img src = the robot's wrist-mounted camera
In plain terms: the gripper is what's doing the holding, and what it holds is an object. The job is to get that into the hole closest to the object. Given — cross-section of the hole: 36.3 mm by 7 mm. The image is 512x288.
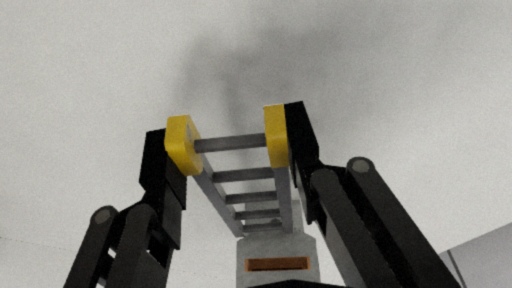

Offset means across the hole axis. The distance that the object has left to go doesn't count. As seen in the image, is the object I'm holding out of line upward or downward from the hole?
upward
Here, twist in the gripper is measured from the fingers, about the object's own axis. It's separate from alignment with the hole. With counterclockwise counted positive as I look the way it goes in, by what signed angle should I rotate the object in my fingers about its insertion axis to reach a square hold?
6°
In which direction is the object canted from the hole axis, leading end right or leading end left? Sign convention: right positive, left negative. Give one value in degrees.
4
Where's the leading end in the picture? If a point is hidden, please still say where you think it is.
[265, 233]
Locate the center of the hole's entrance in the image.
[277, 264]
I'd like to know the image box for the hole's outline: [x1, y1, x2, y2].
[247, 256, 308, 271]
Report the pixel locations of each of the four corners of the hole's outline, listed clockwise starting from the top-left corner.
[247, 259], [306, 256], [308, 269], [247, 271]
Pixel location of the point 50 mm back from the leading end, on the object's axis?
[255, 206]
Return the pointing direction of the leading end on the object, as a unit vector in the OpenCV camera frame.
[0.12, 0.51, 0.85]
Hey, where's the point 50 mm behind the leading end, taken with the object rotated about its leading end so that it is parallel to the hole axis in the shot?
[262, 207]
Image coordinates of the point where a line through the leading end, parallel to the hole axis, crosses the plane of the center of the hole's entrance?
[265, 235]
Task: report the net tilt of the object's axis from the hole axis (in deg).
4°
